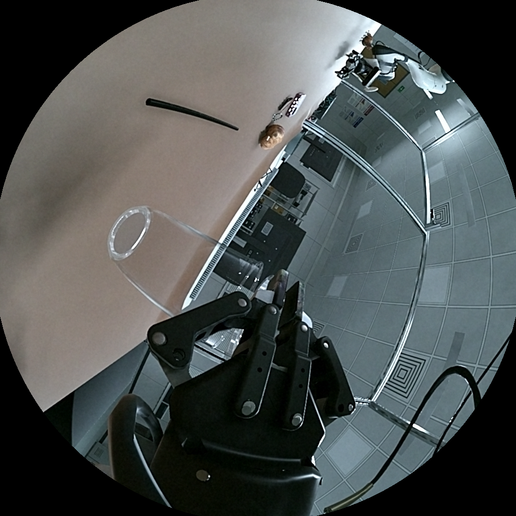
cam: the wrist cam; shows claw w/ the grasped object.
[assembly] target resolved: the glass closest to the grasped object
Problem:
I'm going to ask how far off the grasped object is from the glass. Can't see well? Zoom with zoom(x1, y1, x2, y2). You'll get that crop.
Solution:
zoom(150, 220, 310, 380)
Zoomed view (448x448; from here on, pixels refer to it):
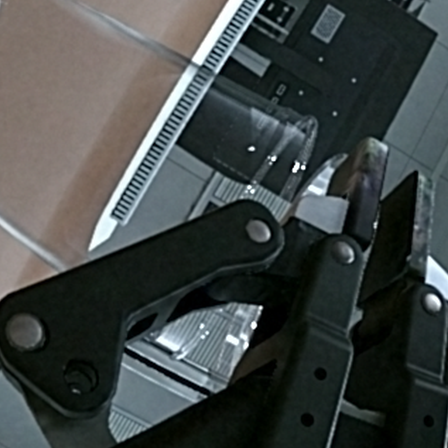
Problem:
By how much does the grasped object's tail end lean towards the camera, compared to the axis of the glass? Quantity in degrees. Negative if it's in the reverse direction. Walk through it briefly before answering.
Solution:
Leading end at (273, 276)
10 mm back along its center line: (298, 288)
If it were straight, that would be at (297, 289)
The difference has a component of 0.1 px towards the camera
At about 0.75 px/mm, that's 0.1 / 0.75 = 0.1 mm
Its tail end leans asin(0.1 / 10) = 1° that way, so its leading end points away from the camera
=> 1
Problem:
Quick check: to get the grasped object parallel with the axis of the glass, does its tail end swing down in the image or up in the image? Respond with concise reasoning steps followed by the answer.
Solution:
Leading end at (273, 276)
10 mm back along its center line: (298, 288)
If it were straight, that would be at (297, 289)
The difference has a component of 0.8 px up in the image
At about 2.75 px/mm, that's 0.8 / 2.75 = 0.3 mm
Its tail end leans asin(0.3 / 10) = 2° that way, so its leading end points down in the image
=> down
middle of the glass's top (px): (242, 237)
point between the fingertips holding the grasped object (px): (380, 174)
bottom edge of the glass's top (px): (174, 356)
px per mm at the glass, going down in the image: 2.8
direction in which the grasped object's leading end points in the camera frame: [-0.86, -0.50, -0.09]
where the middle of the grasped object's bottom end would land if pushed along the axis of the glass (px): (233, 254)
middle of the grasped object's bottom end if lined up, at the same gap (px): (283, 260)
